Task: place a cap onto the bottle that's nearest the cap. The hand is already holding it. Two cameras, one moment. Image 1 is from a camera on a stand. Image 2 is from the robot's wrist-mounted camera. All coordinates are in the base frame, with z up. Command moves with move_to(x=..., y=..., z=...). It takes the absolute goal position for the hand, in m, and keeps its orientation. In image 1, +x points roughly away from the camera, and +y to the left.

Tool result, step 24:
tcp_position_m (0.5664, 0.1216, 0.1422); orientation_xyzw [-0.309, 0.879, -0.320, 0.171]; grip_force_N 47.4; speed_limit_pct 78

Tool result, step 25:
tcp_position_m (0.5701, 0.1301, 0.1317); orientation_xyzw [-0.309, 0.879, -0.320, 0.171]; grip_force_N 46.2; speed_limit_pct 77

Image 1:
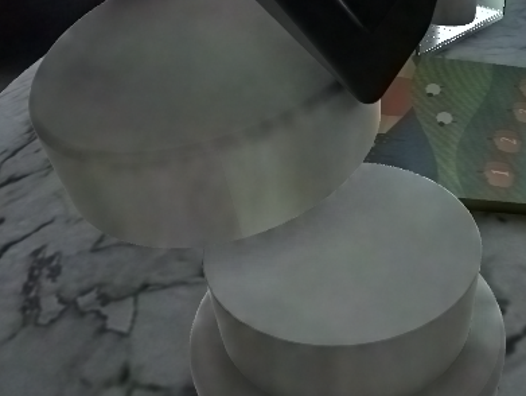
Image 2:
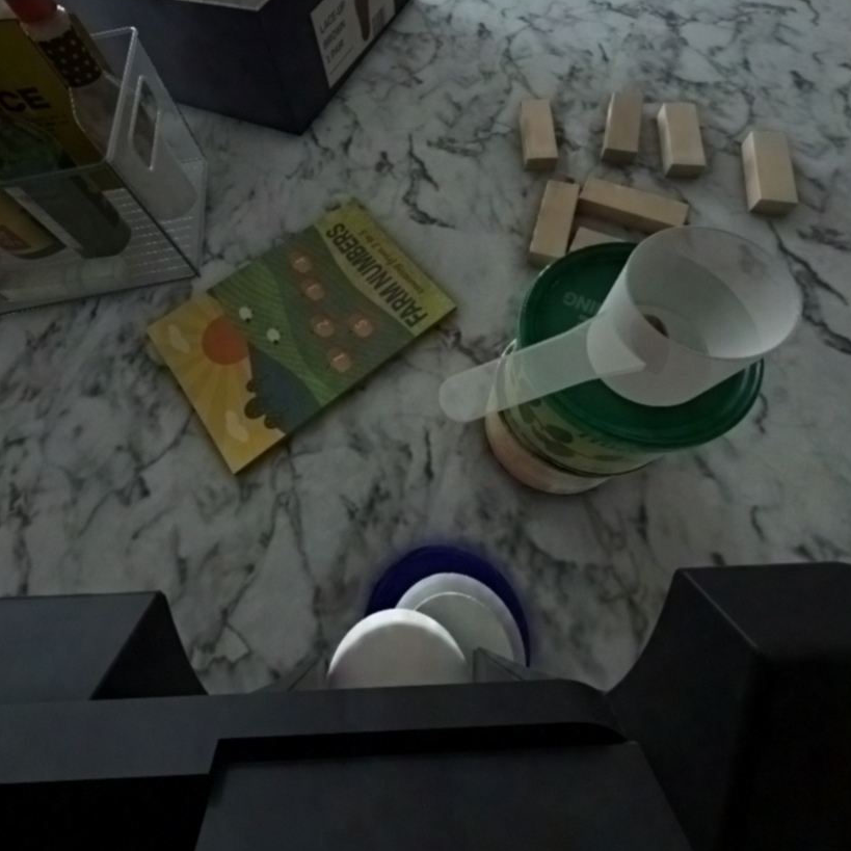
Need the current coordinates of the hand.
(0.5701, 0.1301, 0.1317)

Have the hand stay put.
move_to(x=0.5701, y=0.1301, z=0.1317)

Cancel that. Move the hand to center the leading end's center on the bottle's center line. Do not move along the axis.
move_to(x=0.5597, y=0.1136, z=0.1317)
